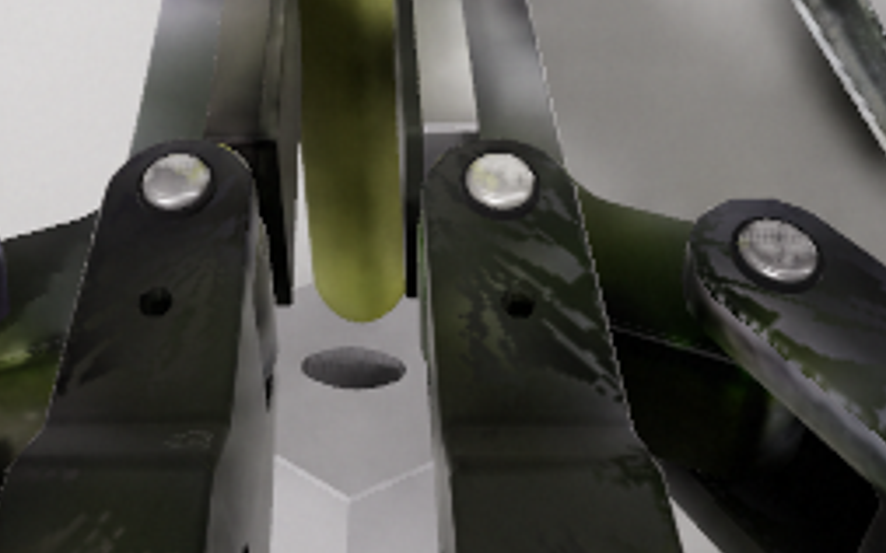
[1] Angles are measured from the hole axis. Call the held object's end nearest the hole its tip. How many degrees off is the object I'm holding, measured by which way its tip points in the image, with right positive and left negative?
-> 4°
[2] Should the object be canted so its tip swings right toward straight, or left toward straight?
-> Left
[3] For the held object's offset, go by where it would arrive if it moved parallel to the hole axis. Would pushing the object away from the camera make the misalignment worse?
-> No
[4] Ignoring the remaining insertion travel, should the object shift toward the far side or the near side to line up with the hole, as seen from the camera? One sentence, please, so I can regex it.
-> It should shift toward the far side.
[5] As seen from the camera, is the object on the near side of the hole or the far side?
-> near
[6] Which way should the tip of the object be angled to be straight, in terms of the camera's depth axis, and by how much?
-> Toward the camera, 3°
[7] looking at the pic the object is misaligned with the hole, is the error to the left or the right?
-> to the right
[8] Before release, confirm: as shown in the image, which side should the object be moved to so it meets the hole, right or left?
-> Left
